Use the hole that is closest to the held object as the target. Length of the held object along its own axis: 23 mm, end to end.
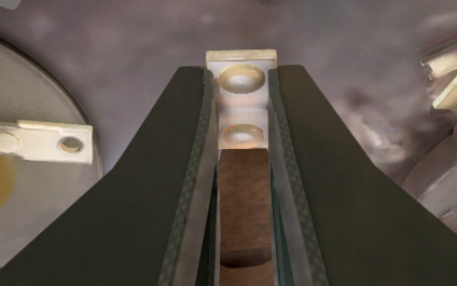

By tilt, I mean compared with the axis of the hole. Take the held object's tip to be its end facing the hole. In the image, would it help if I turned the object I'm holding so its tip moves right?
Yes
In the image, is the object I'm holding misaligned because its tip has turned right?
No
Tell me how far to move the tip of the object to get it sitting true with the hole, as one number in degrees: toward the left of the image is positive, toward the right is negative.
-6.4°
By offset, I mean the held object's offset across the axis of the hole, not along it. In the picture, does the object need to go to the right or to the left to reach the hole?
It needs to go to the left.
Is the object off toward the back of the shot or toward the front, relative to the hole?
Toward the back
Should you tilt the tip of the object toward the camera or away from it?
toward
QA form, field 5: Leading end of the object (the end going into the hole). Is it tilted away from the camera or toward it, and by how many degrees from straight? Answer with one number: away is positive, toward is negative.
13.0°
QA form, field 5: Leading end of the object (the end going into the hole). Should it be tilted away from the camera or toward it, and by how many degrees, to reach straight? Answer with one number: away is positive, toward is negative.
-13.0°
